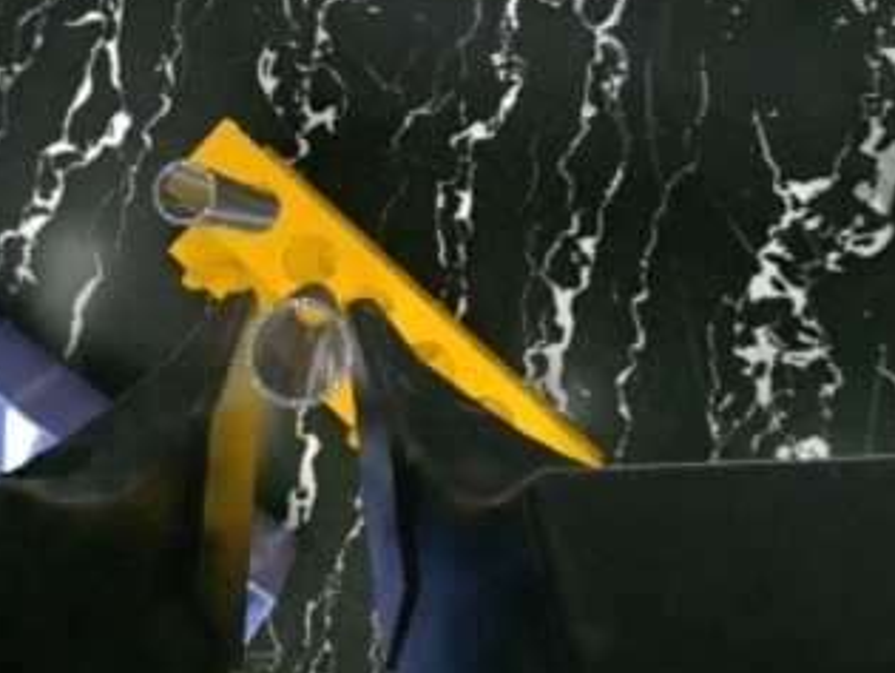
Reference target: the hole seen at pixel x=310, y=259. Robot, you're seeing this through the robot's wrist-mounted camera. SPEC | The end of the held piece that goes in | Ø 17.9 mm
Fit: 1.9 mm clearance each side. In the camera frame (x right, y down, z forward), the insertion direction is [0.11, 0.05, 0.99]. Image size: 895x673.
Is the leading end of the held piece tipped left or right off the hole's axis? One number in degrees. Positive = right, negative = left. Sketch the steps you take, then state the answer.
Leading end at [314, 304]
50 mm back along its center line: [312, 310]
If it were straight, that would be at [293, 311]
The difference has a component of 18.6 px right
At about 2.93 px/mm, that's 18.6 / 2.93 = 6.3 mm
Its rear end leans asin(6.3 / 50) = 7° that way, so its leading end points left
=> -7

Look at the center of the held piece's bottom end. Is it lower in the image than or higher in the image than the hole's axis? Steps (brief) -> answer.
Leading end at [314, 304], hole at [310, 259]
Gap along the axis ≈ 2.0 mm
Pushed straight in, it lands at [315, 303]
Its miss has a component of 44.1 px down in the image
Scale that way ≈ 2.46 px/mm
Offset = 44.1 / 2.46 = 17.9 mm
=> lower

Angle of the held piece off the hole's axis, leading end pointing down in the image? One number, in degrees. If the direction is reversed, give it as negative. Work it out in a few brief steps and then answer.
Leading end at [314, 304]
50 mm back along its center line: [312, 310]
If it were straight, that would be at [293, 311]
The difference has a component of 0.8 px up in the image
At about 2.97 px/mm, that's 0.8 / 2.97 = 0.3 mm
Its rear end leans asin(0.3 / 50) = 0° that way
=> 0
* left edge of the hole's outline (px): [283, 259]
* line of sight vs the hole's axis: 8°
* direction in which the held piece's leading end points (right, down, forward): [-0.02, 0.05, 1.00]
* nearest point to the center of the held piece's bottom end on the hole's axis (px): [309, 259]
